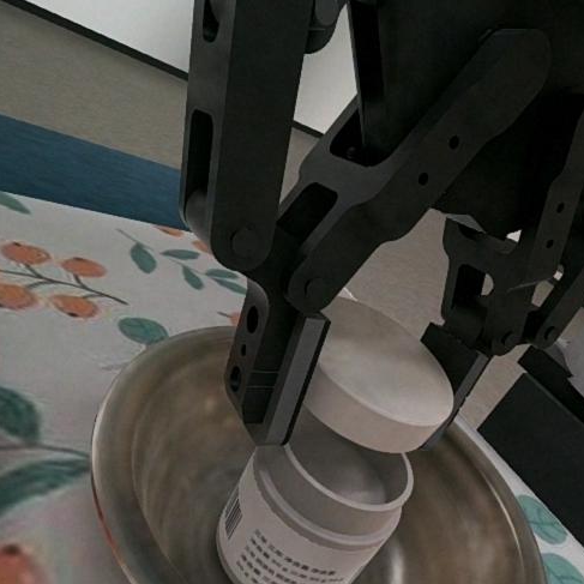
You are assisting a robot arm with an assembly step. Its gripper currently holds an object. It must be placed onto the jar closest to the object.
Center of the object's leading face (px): (357, 383)
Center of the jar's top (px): (349, 449)
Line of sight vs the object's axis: 59°
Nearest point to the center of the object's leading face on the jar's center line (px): (373, 412)
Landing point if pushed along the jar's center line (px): (335, 419)
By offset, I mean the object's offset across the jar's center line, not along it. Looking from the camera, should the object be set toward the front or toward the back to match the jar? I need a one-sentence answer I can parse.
It should be set toward the front.
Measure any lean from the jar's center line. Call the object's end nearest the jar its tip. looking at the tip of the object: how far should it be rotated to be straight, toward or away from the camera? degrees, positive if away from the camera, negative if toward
-3°
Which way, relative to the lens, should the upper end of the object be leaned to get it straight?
Away from the lens
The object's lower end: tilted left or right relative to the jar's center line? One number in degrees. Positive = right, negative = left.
-5
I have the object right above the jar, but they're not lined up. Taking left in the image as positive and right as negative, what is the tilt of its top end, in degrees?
-5°
